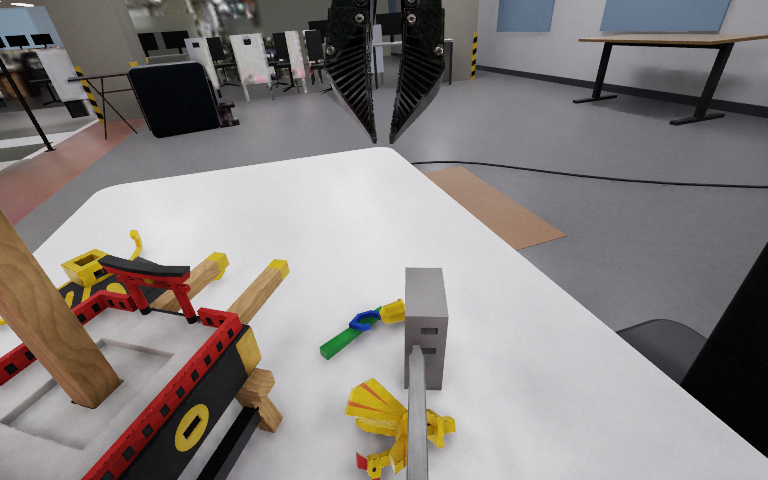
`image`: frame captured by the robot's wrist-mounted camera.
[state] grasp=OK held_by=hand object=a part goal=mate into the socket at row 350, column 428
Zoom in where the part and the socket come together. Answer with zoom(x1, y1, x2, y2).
zoom(360, 320, 460, 420)
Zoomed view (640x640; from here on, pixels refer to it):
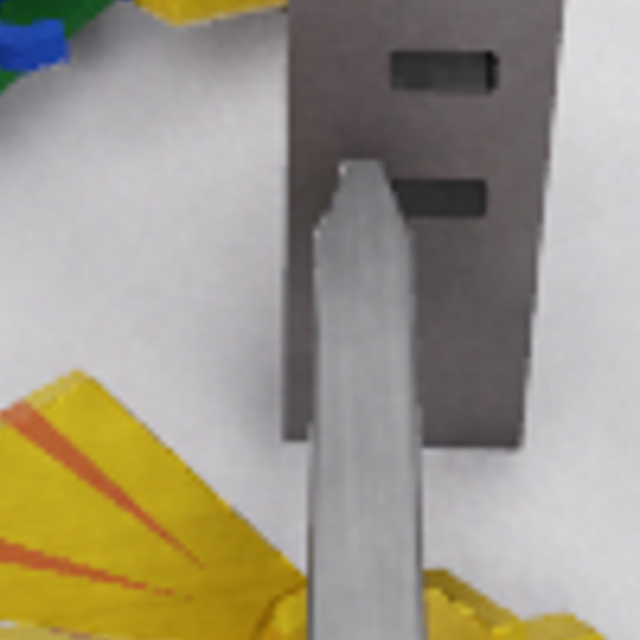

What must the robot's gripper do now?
Swing the part's tail end 9° further from the camera, pivoting on its leading end. Shift the part 0.76 cm to the right and 0.53 cm further from the camera. Then guide it straight in.

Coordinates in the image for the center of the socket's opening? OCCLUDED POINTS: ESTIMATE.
[435, 198]

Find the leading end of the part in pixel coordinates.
[363, 173]

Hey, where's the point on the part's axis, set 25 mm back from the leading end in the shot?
[364, 345]

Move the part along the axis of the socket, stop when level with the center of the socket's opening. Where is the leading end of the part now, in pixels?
[363, 165]

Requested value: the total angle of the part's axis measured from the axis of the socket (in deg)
9
